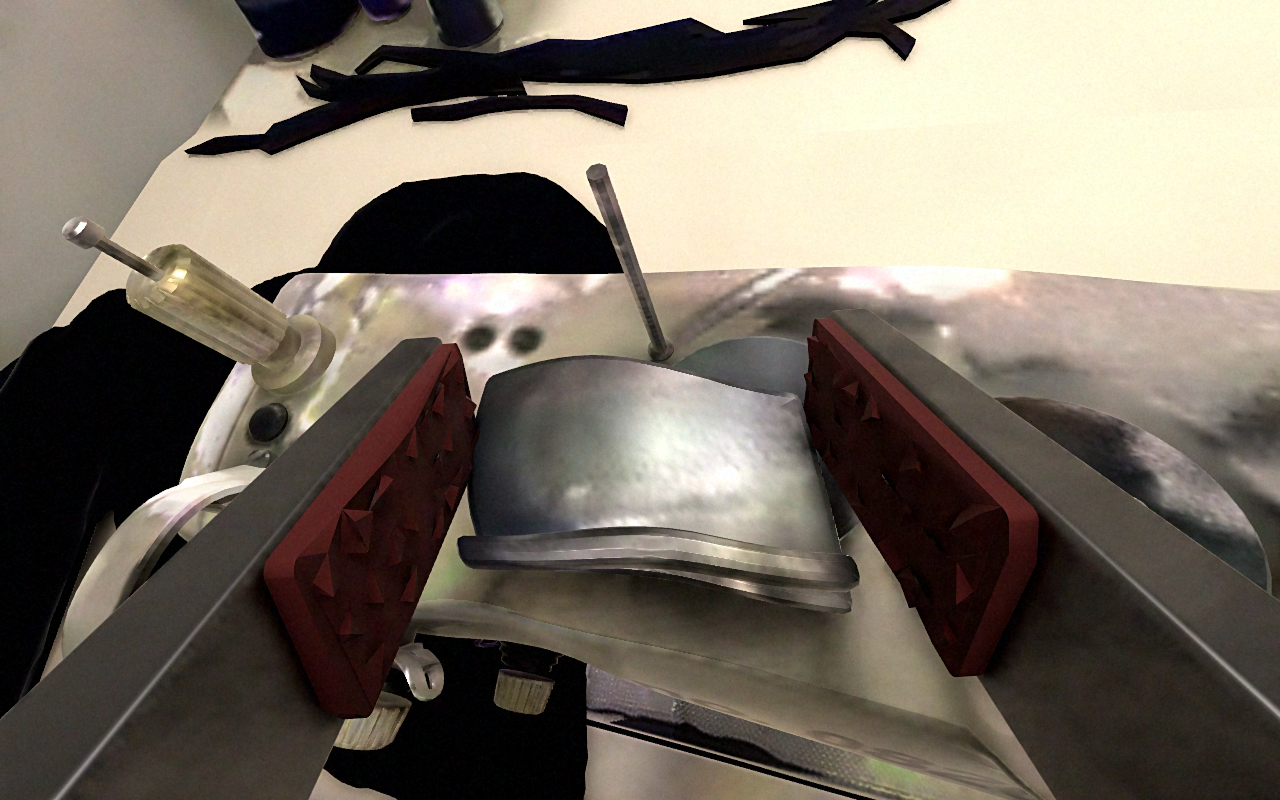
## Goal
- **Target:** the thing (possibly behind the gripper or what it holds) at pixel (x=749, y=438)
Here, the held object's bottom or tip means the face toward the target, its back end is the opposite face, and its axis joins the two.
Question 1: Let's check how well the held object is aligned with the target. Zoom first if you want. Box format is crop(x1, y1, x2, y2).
crop(430, 140, 1090, 800)
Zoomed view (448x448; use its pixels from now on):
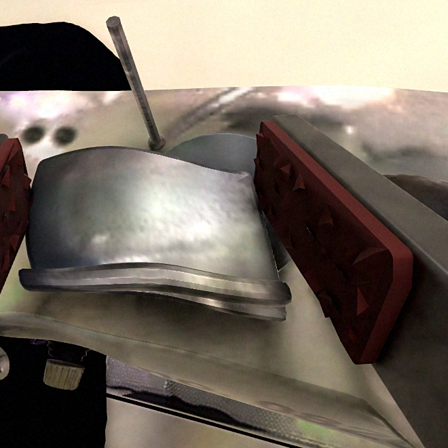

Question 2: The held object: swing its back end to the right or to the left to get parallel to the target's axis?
Left

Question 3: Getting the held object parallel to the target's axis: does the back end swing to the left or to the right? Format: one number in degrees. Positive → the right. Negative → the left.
-12

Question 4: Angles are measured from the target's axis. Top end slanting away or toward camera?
away

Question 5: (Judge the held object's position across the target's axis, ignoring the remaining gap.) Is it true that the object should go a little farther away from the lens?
Yes

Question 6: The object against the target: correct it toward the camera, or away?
away
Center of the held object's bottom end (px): [149, 220]
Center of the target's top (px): [216, 202]
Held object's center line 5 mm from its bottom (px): [149, 210]
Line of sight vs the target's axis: 19 degrees
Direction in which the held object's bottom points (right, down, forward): [0.03, 0.49, 0.87]
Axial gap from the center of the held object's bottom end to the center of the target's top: 14.4 mm
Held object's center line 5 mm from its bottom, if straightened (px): [144, 213]
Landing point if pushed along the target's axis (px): [162, 237]
